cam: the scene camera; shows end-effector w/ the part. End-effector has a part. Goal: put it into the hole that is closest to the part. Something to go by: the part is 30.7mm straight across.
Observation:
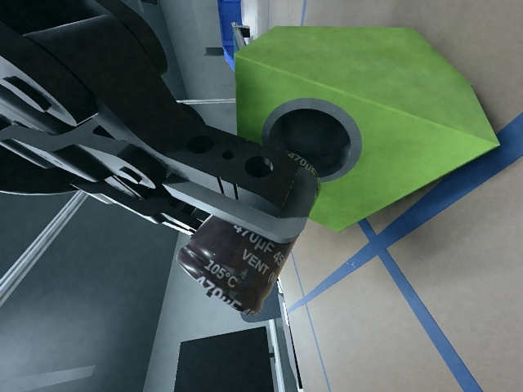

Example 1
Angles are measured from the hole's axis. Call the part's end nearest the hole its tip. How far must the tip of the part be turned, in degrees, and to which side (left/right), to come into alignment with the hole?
7 degrees, left

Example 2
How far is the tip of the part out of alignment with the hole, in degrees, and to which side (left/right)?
7 degrees, right

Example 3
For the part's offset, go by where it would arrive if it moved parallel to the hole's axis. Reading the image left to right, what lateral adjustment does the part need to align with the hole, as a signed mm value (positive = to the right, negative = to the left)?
+1.6 mm

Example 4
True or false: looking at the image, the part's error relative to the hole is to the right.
False

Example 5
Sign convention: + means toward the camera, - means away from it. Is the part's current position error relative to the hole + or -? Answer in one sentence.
The error is -.

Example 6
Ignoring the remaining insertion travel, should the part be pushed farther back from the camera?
No.

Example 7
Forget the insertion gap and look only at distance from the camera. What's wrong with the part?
Too far from the camera.
